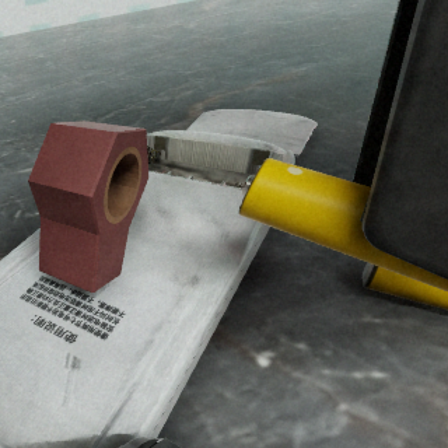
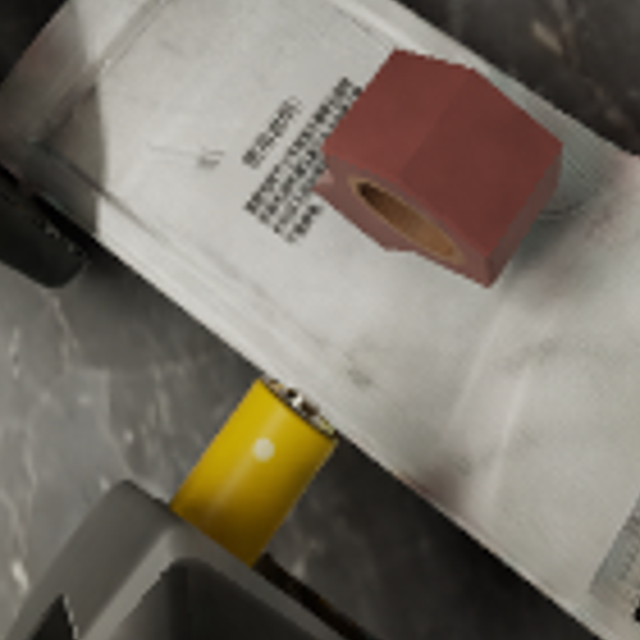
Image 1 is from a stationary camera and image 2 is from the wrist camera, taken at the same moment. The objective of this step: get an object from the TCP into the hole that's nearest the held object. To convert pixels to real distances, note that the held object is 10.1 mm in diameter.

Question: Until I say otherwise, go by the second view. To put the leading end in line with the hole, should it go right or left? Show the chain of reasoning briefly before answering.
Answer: Leading end at (307, 396), hole at (405, 220)
Gap along the axis ≈ 21.4 mm
Pushed straight in, it lands at (425, 224)
Its miss has a component of 19.0 px right
Scale that way ≈ 9.27 px/mm
Offset = 19.0 / 9.27 = 2.0 mm
Final answer: Left

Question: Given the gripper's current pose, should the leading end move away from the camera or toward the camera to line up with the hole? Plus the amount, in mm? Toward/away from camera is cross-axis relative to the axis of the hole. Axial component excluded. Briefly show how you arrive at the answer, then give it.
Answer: The second view: leading end at (307, 396), hole at (405, 220)
The first view: leading end at (245, 184), hole at (123, 186)
Let g be the gap along the axis, d the offset away from the second view's camera, and s the offset to the right in the second view
s ≈ 2.0 mm
In the second view it looks 20.1 mm out along the axis: 0.98 g + 0.2 d = 20.1
In the first view it looks -4.7 mm across the axis (down is positive): 0.86 d - 0.51 s = -4.7
Solving: g = 21.4 mm, d = -4.3 mm
Final answer: Away, 4.3 mm

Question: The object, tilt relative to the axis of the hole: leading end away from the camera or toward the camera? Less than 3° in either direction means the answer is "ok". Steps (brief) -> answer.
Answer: If it were straight, the object would be seen about 89° from end-on
It's seen about 97° from end-on
Its rear end leans 97 - 89 = 8° away from the camera, so its leading end points toward the camera
Final answer: Toward
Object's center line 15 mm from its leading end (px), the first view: (348, 218)
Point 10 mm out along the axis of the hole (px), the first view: (171, 197)
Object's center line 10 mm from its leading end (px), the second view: (247, 481)
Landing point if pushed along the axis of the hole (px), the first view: (129, 162)

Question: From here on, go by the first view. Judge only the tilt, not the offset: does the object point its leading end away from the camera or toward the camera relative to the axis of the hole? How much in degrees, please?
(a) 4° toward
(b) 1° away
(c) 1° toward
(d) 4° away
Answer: a

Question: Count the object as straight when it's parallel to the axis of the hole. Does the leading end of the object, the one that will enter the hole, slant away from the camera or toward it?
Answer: toward
